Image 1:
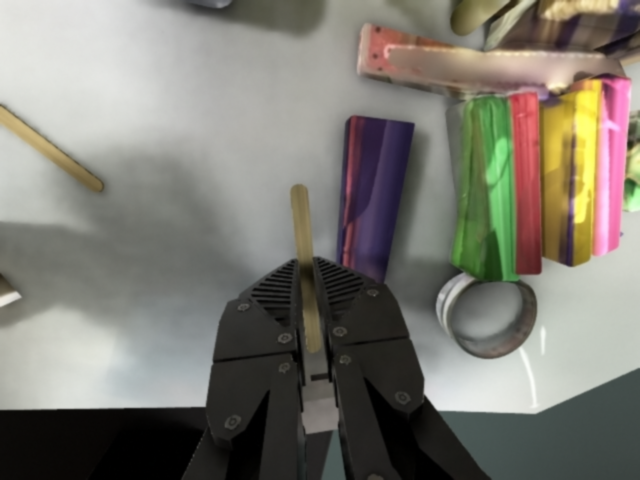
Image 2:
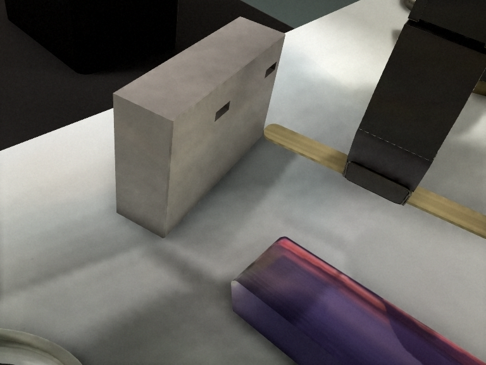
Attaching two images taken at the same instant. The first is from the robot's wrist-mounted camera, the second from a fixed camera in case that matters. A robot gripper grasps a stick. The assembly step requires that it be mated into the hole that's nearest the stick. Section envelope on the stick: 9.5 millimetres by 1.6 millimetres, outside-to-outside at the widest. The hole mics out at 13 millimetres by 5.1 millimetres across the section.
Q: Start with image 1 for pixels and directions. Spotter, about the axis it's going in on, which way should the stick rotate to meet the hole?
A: Clockwise

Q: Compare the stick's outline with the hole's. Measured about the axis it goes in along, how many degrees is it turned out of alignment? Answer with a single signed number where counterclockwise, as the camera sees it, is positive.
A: +14 degrees

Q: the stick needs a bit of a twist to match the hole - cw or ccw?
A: cw

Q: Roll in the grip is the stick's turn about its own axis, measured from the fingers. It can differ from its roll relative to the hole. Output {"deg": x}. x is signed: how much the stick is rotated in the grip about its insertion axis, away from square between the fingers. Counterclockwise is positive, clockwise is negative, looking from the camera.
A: {"deg": 14}

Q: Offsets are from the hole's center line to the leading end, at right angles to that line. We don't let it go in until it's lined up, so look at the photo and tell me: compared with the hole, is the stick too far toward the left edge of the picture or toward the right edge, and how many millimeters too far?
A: Toward the left edge, 1.6 mm

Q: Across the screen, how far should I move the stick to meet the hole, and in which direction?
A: 1.6 mm to the right
